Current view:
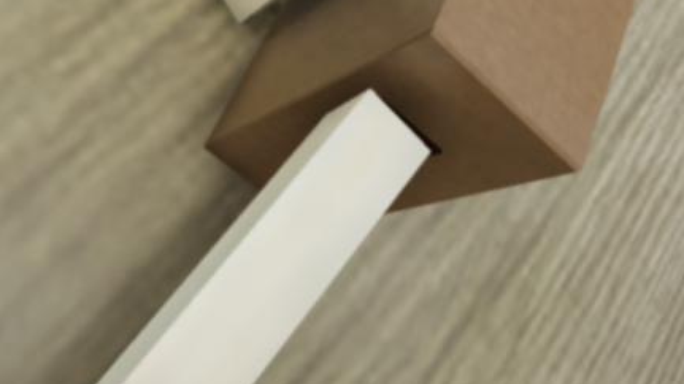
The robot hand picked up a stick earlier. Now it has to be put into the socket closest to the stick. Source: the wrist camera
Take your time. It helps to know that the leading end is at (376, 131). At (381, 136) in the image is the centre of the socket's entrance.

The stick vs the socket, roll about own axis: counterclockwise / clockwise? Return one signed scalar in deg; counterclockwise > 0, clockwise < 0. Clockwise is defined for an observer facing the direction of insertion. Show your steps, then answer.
Across its leading end, its midline runs from (347, 101) to (406, 161)
Matched to the socket, that would run from (350, 99) to (402, 162)
So it's rolled about 7° counterclockwise
=> 7

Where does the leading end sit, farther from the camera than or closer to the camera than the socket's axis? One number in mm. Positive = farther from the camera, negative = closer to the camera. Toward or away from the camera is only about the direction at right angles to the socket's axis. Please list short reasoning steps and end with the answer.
Leading end at (376, 131), socket at (381, 136)
Gap along the axis ≈ 3.3 mm
Pushed straight in, it lands at (386, 110)
Its miss has a component of 26.0 px closer to the camera
Scale that way ≈ 4.61 px/mm
Offset = 26.0 / 4.61 = 5.6 mm
=> -5.6

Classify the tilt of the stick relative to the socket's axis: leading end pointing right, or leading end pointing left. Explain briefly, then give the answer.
Leading end at (376, 131)
30 mm back along its center line: (222, 322)
If it were straight, that would be at (275, 354)
The difference has a component of 61.8 px left
At about 9.56 px/mm, that's 61.8 / 9.56 = 6.5 mm
Its rear end leans asin(6.5 / 30) = 13° that way, so its leading end points right
=> Right
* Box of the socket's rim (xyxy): [323, 97, 444, 170]
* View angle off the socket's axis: 57°
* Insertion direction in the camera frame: [0.44, -0.82, 0.36]
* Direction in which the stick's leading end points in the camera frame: [0.62, -0.72, 0.31]
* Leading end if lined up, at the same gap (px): (372, 156)
